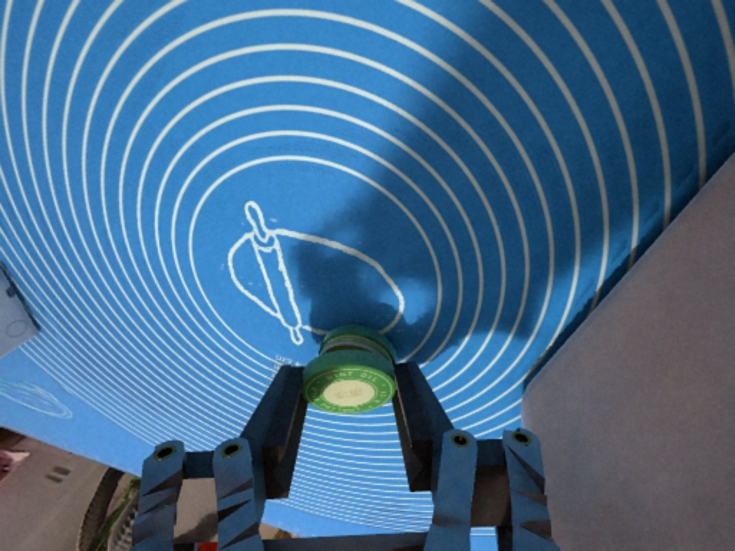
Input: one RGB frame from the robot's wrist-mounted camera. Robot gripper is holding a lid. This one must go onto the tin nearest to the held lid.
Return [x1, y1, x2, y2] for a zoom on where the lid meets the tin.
[280, 260, 460, 440]
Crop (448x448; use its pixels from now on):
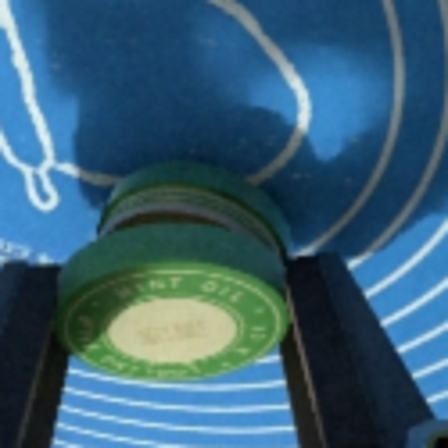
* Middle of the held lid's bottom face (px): [172, 290]
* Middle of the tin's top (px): [184, 276]
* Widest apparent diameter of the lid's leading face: 232 px
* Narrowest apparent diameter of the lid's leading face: 125 px
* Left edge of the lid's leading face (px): [55, 282]
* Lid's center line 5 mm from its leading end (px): [172, 313]
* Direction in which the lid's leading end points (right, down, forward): [-0.04, -0.66, 0.75]
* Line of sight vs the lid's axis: 59 degrees
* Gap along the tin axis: 11.0 mm
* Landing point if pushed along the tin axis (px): [185, 250]
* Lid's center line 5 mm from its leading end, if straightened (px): [166, 310]
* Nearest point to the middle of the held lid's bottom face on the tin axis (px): [172, 317]
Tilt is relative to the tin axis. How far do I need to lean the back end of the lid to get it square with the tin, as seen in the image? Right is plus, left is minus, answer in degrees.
-15°
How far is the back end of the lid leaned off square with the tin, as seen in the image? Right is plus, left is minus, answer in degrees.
15°
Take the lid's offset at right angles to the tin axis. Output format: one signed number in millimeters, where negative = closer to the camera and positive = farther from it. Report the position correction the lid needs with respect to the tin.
8.1
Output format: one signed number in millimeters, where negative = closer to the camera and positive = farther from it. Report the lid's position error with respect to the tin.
-8.1
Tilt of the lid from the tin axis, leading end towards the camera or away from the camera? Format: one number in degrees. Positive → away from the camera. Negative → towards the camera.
-6
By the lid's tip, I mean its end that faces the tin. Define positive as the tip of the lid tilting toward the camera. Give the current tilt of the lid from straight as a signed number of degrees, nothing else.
6
